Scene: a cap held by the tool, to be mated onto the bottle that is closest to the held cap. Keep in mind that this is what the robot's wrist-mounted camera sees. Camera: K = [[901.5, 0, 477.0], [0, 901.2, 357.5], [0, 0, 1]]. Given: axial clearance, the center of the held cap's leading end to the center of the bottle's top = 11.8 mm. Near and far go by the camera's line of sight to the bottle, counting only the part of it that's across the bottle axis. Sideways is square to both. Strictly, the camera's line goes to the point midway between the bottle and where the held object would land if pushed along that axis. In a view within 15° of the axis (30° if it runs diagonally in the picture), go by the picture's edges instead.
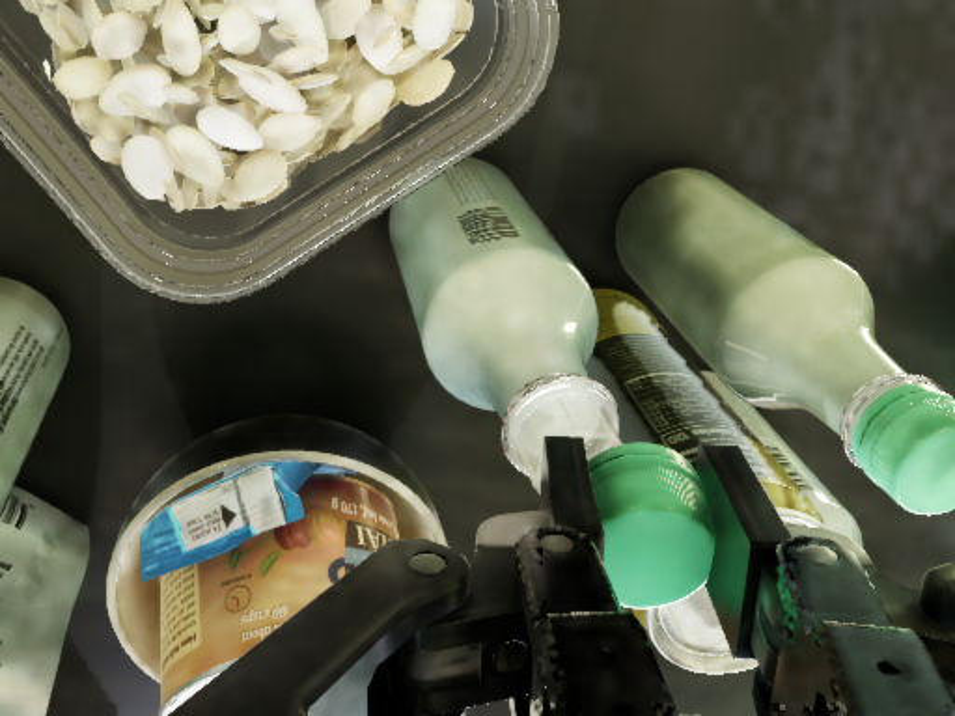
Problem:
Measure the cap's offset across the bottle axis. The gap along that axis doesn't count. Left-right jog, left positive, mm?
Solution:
7 mm

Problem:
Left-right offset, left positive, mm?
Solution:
-7 mm

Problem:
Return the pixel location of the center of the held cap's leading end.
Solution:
(634, 494)

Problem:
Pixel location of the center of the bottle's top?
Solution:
(582, 472)

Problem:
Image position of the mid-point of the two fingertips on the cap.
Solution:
(635, 486)

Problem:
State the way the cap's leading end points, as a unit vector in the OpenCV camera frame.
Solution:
[0.02, -0.50, 0.86]

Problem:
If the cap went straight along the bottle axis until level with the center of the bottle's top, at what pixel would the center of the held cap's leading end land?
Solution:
(615, 460)

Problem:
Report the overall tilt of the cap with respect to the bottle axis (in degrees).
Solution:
12°
